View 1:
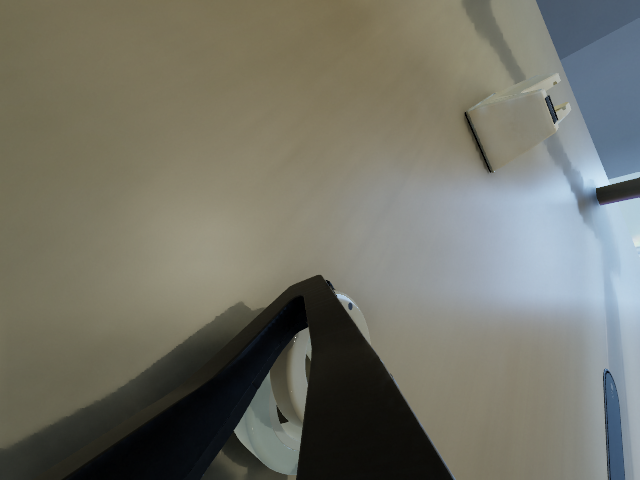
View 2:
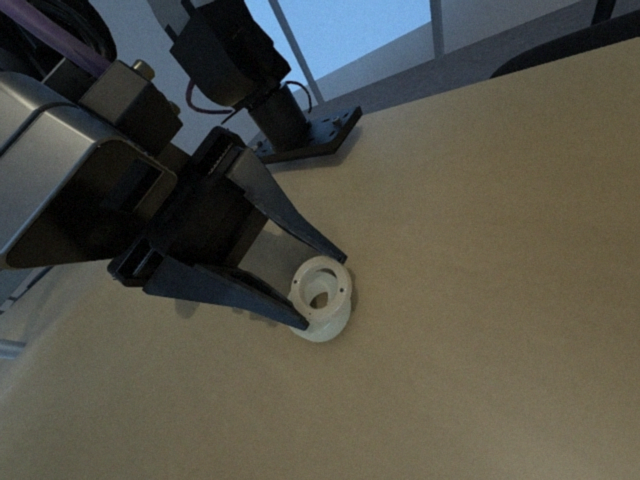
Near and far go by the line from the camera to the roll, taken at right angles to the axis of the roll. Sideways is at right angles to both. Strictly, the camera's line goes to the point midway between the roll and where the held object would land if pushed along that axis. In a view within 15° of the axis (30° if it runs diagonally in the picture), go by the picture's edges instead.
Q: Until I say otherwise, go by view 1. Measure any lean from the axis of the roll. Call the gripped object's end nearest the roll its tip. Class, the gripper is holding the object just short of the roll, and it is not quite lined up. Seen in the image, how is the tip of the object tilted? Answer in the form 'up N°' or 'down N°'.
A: down 4.2°

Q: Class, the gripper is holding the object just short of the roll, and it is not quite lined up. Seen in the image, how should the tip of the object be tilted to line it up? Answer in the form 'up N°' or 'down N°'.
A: up 4.2°

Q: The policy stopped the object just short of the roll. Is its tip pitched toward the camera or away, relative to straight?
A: Its tip is pitched toward the camera.

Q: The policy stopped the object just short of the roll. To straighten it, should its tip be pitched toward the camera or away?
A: Its tip should be pitched away from the camera.

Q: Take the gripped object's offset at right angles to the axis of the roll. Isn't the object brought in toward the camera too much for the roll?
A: Yes

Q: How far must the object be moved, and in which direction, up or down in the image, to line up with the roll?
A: 11 mm down

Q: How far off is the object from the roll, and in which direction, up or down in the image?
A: 11 mm up

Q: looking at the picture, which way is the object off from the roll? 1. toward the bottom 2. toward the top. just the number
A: 2
